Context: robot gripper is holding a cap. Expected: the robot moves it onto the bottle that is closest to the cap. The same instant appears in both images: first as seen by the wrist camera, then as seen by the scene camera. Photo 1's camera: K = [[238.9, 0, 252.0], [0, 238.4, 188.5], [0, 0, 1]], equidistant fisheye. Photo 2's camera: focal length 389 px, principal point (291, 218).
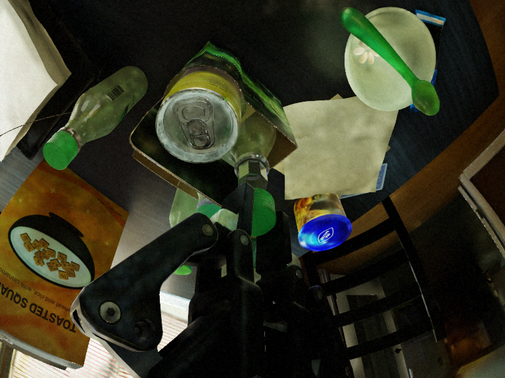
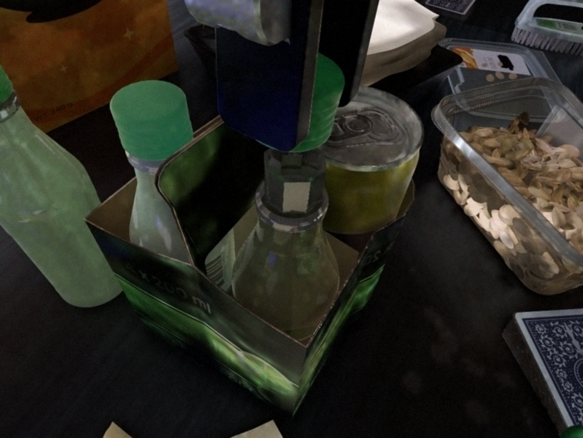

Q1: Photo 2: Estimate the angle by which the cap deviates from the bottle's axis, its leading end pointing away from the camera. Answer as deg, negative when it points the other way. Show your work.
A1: If it were straight, the cap would be seen about 53° from end-on
It's seen about 55° from end-on
Its rear end leans 55 - 53 = 2° farther from the camera, so its leading end points closer to the camera
So: -2

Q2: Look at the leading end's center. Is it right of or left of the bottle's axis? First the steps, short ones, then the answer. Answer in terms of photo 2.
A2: Leading end at (285, 126), bottle at (294, 160)
Gap along the axis ≈ 13.5 mm
Pushed straight on, it lands at (283, 161)
Its miss has a component of 11.5 px left
Scale that way ≈ 3.2 px/mm
Offset = 11.5 / 3.2 = 3.6 mm
So: left

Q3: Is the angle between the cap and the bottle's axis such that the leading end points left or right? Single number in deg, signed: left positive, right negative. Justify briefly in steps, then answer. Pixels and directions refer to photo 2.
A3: Leading end at (285, 126)
10 mm back along its center line: (291, 95)
If it were straight, that would be at (286, 95)
The difference has a component of 4.9 px right
At about 3.76 px/mm, that's 4.9 / 3.76 = 1.3 mm
Its rear end leans asin(1.3 / 10) = 7° that way, so its leading end points left
So: 7

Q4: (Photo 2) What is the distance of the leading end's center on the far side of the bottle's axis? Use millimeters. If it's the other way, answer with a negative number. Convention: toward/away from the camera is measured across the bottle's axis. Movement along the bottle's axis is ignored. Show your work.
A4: Photo 2: leading end at (285, 126), bottle at (294, 160)
Photo 1: leading end at (253, 202), bottle at (252, 184)
Let g be the gap along the axis, d the offset away from photo 2's camera, and s the offset to the right in photo 2
s ≈ -3.6 mm
In photo 2 it looks 9.4 mm out along the axis: 0.74 g + 0.67 d + 0.01 s = 9.4
In photo 1 it looks -0.2 mm across the axis (right is positive): -0.95 d + 0.3 s = -0.2
Solving: g = 13.6 mm, d = -0.9 mm
So: -0.9
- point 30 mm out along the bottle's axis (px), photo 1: (255, 218)
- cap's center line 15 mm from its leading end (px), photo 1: (254, 218)
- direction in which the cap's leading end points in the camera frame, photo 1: [-0.04, -0.56, 0.83]
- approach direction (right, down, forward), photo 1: [-0.04, -0.67, 0.74]
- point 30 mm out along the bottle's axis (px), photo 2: (301, 72)
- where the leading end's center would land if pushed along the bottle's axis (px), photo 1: (252, 188)
